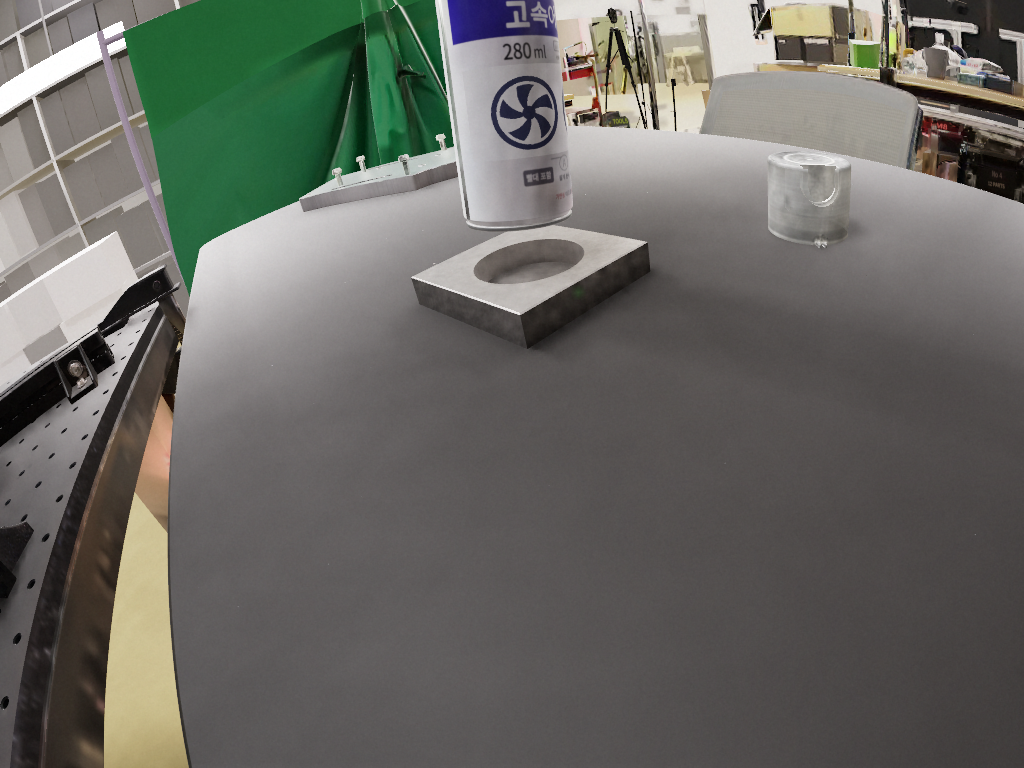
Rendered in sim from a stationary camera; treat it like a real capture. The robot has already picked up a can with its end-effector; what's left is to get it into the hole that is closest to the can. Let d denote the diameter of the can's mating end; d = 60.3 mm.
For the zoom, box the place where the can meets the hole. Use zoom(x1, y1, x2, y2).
zoom(270, 0, 690, 420)
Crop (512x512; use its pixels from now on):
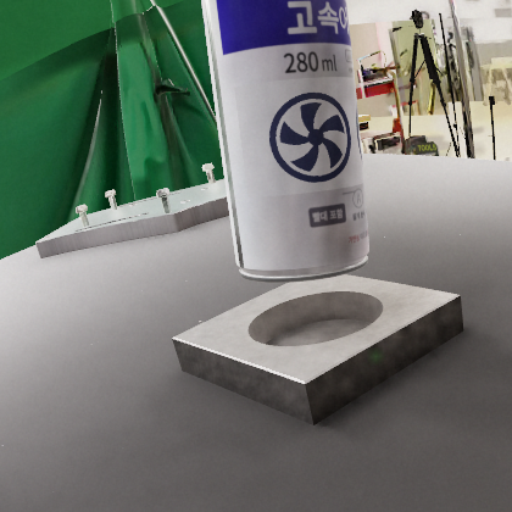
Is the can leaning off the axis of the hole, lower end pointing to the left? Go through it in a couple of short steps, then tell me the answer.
Lower end at [303, 266]
50 mm back along its center line: [292, 158]
If it were straight, that would be at [281, 160]
The difference has a component of 10.8 px to the right
At about 2.32 px/mm, that's 10.8 / 2.32 = 4.7 mm
Its rear end leans asin(4.7 / 50) = 5° that way, so its lower end points to the left
So: yes
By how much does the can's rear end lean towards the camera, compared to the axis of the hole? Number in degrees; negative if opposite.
-4
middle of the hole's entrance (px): [314, 316]
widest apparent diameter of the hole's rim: 137 px
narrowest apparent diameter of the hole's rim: 49 px
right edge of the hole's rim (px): [382, 303]
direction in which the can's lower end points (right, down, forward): [0.11, 0.85, 0.51]
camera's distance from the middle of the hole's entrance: 29.9 cm
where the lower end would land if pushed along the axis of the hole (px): [314, 316]
